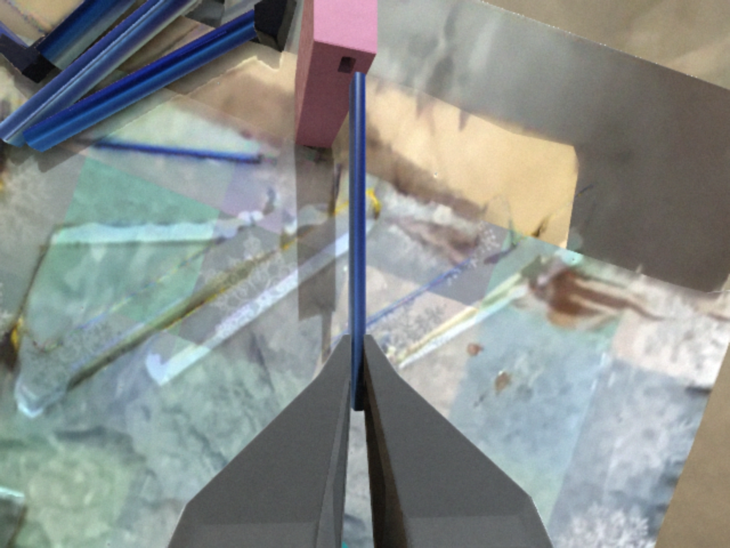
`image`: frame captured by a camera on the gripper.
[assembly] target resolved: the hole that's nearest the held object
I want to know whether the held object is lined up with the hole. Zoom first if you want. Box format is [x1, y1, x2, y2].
[280, 10, 440, 170]
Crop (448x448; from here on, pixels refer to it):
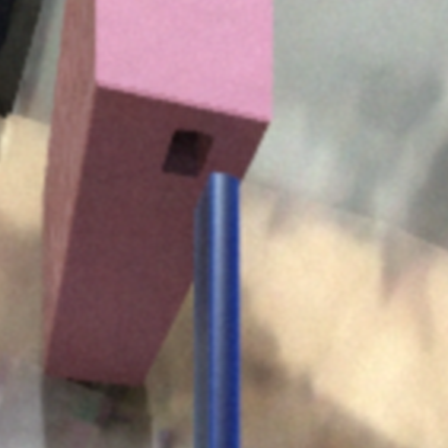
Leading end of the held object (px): (216, 194)
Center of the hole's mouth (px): (187, 153)
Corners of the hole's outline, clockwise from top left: (175, 126), (215, 135), (198, 178), (160, 171)
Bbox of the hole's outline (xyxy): [160, 126, 215, 178]
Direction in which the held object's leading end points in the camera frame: [0.00, -1.00, 0.08]
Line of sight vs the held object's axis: 53°
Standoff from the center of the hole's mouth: 7 mm
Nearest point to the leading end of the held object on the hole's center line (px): (187, 201)
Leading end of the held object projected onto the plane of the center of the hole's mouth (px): (216, 146)
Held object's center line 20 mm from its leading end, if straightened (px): (216, 335)
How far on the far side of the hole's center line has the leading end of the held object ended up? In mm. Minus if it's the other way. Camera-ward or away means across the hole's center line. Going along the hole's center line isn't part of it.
-2
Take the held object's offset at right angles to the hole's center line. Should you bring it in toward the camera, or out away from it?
Out away from it
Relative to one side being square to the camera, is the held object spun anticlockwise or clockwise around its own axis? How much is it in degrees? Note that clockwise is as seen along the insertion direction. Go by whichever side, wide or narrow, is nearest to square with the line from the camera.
18° clockwise
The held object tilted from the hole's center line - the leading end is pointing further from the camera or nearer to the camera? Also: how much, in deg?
6° further
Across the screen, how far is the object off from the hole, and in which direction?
4 mm to the right
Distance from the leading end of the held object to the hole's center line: 5 mm
